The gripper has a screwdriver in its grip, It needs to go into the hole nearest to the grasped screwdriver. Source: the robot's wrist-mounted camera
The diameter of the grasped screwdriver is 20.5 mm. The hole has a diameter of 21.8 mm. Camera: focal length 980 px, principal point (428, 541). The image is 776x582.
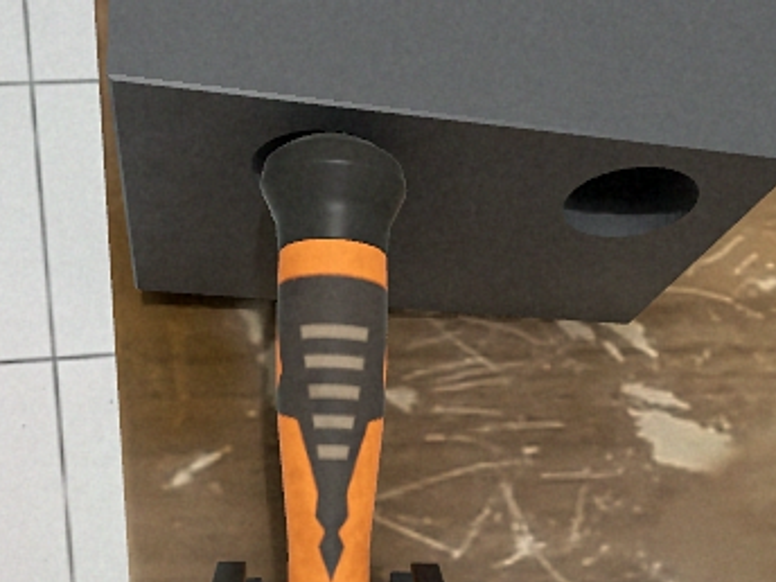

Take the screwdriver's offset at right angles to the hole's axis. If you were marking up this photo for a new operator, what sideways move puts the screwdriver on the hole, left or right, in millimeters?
Left, 1.7 mm

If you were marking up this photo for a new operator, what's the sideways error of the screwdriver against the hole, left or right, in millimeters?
Right, 1.7 mm

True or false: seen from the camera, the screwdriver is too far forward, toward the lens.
True

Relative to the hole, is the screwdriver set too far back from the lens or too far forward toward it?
Too far forward toward the lens, 9.1 mm.

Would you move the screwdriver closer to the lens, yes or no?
No

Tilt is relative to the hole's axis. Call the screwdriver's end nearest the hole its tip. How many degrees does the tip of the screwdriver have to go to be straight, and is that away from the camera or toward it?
9°, away from the camera
